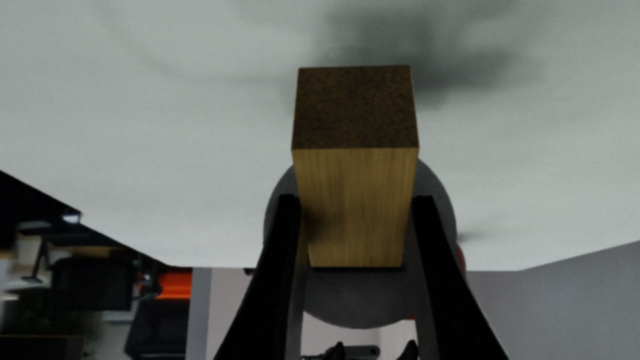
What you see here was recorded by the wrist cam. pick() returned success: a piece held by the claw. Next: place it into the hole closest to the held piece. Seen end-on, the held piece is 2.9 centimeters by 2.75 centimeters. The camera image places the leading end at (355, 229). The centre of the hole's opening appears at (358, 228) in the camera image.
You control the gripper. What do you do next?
Tilt the piece's rear end 20° down in the image, pivoting on its leading end. Move the piece 1.1 mm right and 1.8 mm up in the image. Then push it straight in.
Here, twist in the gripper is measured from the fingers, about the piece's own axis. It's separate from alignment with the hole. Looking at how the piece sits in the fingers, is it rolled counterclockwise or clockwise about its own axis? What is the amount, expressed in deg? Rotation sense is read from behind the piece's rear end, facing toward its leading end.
1° clockwise
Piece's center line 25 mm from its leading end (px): (355, 185)
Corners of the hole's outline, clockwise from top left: (313, 187), (402, 185), (406, 272), (312, 272)
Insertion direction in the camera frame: [0.07, 0.28, 0.96]
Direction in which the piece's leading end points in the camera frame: [0.06, 0.59, 0.80]
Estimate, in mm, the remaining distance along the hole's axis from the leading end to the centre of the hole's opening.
Unclear when looking along the axis: about 5 to 24 mm. A side view would help.
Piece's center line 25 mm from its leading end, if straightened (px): (355, 213)
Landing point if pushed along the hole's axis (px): (355, 233)
